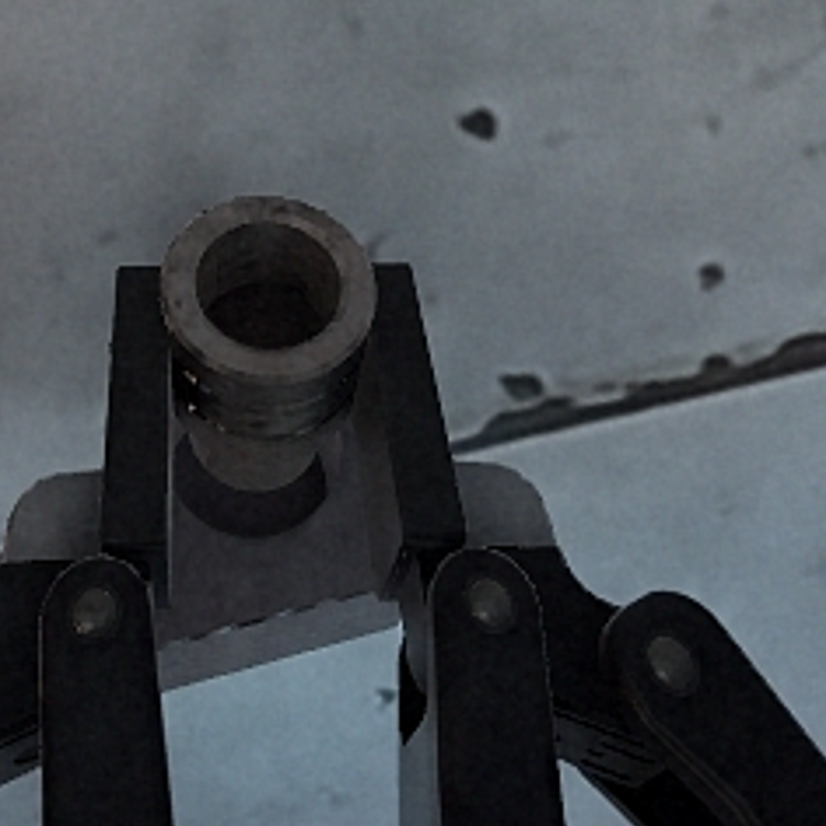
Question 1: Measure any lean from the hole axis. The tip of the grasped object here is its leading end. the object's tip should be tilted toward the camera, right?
no
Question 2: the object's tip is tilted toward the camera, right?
yes
